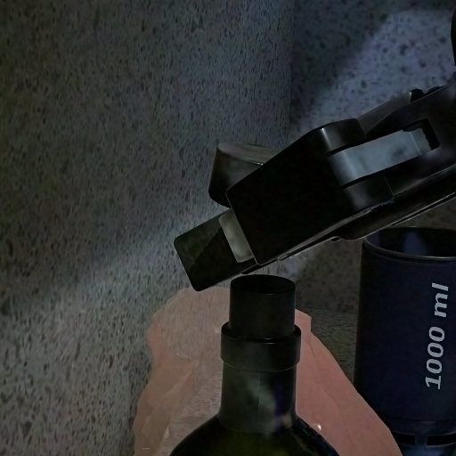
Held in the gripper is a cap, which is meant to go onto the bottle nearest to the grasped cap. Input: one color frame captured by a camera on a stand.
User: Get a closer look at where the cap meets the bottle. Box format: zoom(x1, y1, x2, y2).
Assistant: zoom(150, 100, 400, 350)
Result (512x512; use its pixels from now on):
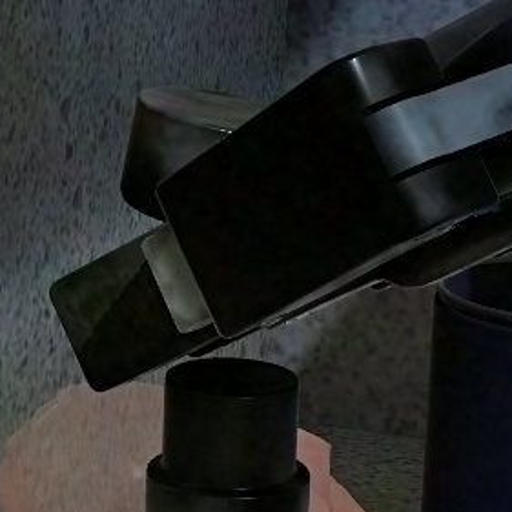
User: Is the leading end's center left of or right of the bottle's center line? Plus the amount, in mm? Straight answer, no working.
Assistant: left, 7.0 mm
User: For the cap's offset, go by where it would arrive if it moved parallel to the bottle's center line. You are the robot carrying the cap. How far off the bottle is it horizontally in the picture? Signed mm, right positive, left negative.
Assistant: -7.0 mm
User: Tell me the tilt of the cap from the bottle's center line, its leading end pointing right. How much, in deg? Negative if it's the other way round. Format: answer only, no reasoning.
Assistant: -9
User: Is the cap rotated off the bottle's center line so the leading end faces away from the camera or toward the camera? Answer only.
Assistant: away
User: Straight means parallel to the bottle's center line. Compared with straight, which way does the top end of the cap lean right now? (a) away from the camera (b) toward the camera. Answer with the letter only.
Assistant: b
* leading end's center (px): (200, 210)
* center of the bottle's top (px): (232, 375)
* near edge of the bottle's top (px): (232, 396)
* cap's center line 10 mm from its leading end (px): (211, 157)
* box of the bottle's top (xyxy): [164, 356, 300, 396]
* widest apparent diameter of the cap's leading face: 165 px
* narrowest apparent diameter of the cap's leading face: 42 px
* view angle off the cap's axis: 75 degrees
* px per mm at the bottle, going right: 5.5
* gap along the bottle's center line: 30.0 mm
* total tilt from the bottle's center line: 10 degrees
